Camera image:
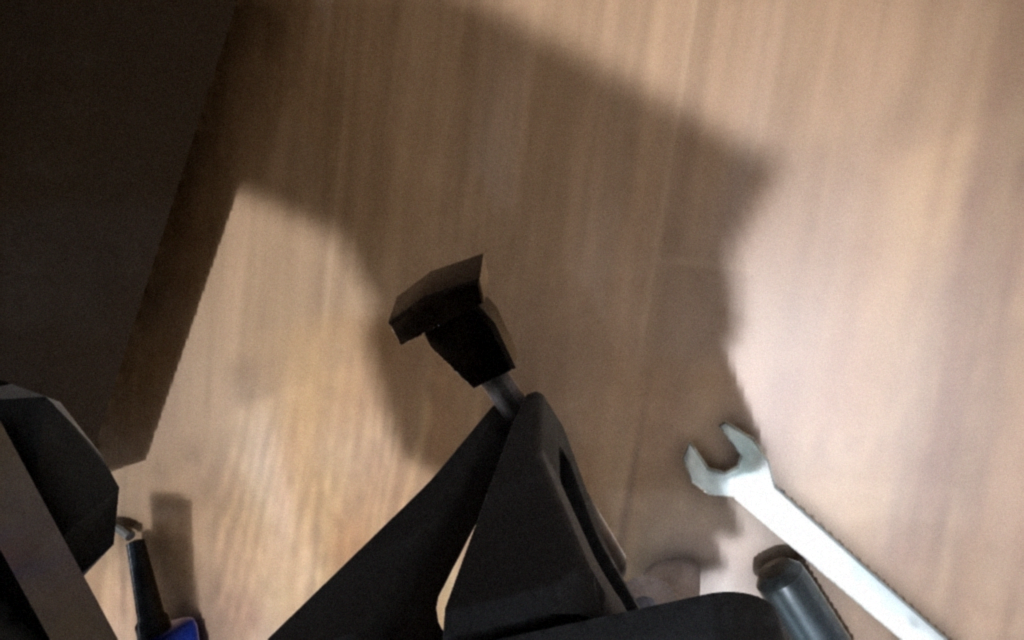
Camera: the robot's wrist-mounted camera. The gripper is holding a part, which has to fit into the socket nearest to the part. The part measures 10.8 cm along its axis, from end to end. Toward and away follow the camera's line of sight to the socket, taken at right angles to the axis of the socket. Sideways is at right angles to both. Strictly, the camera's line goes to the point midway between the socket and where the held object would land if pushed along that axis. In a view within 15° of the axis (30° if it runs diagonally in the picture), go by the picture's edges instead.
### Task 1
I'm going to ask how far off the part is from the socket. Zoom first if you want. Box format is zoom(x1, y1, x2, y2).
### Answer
zoom(590, 540, 690, 640)
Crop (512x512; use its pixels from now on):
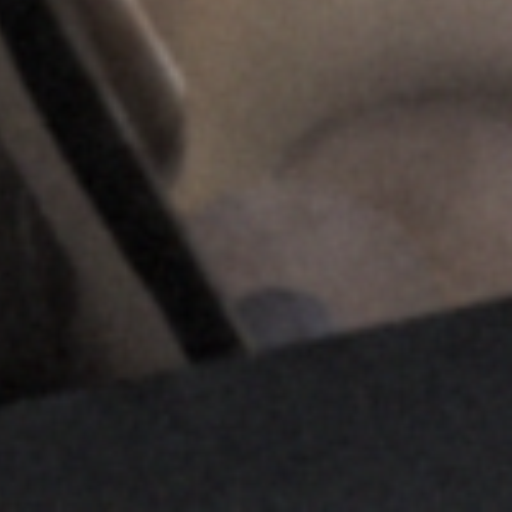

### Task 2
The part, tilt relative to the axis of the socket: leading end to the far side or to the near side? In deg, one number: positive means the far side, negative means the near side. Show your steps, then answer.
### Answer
If it were straight, the part would be seen about 36° from end-on
It's seen about 37° from end-on
Its back end leans 37 - 36 = 1° to the far side, so its leading end points to the near side
=> -1

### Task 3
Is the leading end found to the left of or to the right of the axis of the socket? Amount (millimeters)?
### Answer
right, 1.7 mm

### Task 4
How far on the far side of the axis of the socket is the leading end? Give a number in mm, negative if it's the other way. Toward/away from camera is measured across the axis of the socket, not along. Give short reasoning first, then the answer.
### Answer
Leading end at (163, 165), socket at (269, 361)
Gap along the axis ≈ 16.8 mm
Pushed straight in, it lands at (271, 314)
Its miss has a component of 35.4 px to the far side
Scale that way ≈ 16.01 px/mm
Offset = 35.4 / 16.01 = 2.2 mm
=> 2.2

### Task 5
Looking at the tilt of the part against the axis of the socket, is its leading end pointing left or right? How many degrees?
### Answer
left, 1°
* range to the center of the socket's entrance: 21.5 cm
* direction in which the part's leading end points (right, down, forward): [0.45, 0.74, 0.50]
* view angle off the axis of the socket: 33°
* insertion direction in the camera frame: [0.46, 0.71, 0.53]
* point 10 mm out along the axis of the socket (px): (204, 275)
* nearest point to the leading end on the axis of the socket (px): (159, 213)
